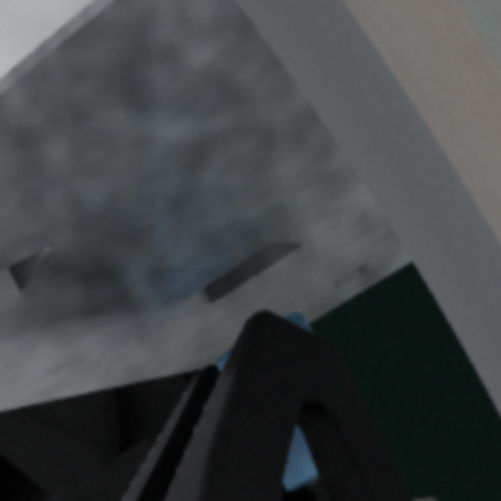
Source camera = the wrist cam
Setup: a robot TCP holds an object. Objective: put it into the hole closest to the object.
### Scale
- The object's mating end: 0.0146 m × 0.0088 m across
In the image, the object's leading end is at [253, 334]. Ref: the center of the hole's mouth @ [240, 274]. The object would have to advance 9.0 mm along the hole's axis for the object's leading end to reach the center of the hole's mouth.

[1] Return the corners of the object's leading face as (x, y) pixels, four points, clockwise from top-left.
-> [209, 361], [258, 321], [299, 306], [249, 346]
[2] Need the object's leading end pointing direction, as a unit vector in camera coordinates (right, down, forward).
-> [-0.48, -0.87, 0.08]
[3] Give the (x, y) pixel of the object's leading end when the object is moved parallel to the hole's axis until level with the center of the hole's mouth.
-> [226, 283]
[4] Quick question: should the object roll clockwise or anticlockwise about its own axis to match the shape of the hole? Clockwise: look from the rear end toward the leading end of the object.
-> clockwise
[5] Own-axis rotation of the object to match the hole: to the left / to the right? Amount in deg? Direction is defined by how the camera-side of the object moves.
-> right, 27 deg
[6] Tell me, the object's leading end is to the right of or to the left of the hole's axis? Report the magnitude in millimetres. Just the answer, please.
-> left, 2.6 mm
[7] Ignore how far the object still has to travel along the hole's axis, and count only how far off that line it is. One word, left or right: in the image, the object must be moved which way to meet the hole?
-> right
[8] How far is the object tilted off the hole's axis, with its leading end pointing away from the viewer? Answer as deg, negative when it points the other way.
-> +1
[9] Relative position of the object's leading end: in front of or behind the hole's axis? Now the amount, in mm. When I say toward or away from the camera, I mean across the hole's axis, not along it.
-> behind, 0.6 mm
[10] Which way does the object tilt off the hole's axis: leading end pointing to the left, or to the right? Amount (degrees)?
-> 0 deg
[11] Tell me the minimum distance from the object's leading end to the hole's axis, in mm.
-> 2.7 mm
